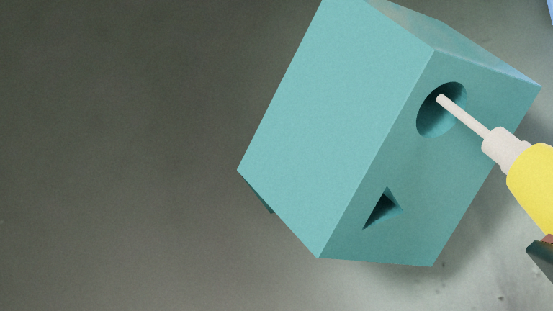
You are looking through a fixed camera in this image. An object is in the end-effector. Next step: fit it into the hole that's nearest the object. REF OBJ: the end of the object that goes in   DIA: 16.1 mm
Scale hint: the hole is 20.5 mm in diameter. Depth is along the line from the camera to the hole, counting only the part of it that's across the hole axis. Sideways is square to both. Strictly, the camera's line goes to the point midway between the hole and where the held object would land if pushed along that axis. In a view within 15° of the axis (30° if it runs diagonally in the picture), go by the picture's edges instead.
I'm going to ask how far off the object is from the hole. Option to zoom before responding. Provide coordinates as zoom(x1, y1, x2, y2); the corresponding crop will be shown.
zoom(353, 40, 553, 240)
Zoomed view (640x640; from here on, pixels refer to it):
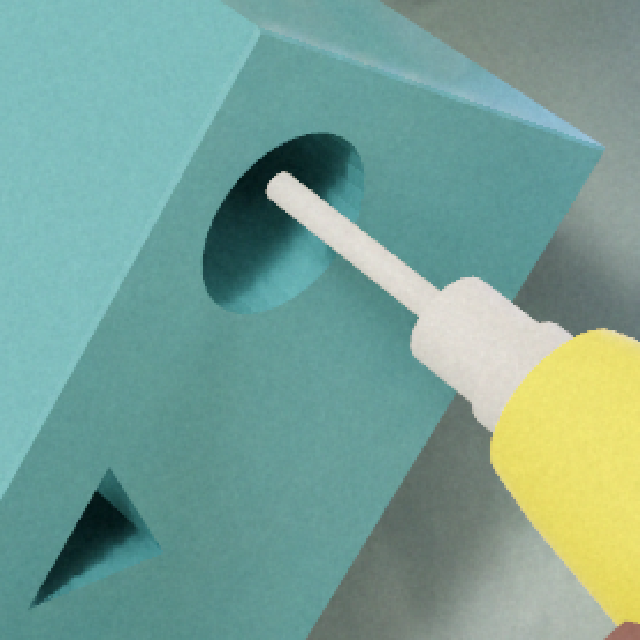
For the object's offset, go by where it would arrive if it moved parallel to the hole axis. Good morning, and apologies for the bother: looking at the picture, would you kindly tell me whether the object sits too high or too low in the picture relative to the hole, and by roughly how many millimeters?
Too high, by 3 mm
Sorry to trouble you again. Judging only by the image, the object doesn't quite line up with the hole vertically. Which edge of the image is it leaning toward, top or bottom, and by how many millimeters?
Top, 3 mm
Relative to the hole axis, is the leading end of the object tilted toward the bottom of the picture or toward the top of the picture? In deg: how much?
Up, 1°
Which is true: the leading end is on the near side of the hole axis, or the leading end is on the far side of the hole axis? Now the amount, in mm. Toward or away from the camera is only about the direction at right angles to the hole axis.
Near side, 7 mm
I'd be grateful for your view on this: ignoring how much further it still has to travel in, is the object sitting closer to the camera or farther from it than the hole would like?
closer
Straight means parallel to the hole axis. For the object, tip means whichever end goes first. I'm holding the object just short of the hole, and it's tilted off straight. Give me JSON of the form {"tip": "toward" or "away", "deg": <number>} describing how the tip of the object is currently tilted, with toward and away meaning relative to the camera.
{"tip": "toward", "deg": 3}
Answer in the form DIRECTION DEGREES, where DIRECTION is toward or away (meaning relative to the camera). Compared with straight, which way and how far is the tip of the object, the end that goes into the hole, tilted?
toward 3
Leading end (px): (278, 185)
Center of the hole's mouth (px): (284, 224)
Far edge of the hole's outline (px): (333, 261)
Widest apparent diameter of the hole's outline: 209 px
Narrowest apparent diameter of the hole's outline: 124 px
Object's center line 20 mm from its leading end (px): (419, 296)
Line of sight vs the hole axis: 53°
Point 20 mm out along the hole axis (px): (420, 328)
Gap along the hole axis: 2 mm
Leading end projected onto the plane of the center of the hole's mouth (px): (264, 175)
